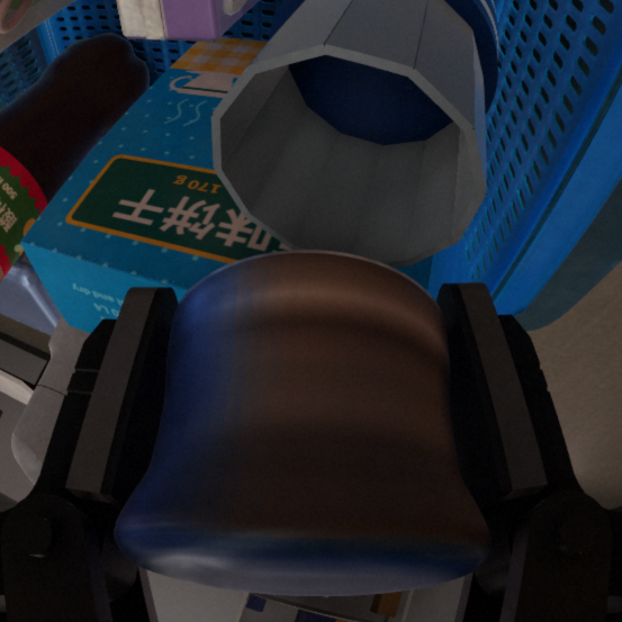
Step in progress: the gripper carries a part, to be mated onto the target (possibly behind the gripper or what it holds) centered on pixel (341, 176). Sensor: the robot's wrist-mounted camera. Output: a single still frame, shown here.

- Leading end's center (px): (308, 351)
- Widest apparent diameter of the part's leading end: 274 px
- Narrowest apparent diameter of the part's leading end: 164 px
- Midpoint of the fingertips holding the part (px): (307, 337)
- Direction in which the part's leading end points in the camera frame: [0.05, -0.74, 0.67]
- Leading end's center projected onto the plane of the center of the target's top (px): (330, 284)
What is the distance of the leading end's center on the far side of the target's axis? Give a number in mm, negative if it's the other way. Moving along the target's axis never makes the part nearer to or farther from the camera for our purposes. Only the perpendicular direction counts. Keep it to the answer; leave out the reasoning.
+27
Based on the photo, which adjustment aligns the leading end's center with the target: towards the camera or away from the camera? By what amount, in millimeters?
Towards, 27 mm
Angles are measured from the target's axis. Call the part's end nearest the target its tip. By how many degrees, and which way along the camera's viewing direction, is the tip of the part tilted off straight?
10° away from the camera
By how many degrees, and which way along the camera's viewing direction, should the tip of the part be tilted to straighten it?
10° toward the camera
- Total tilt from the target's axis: 17 deg
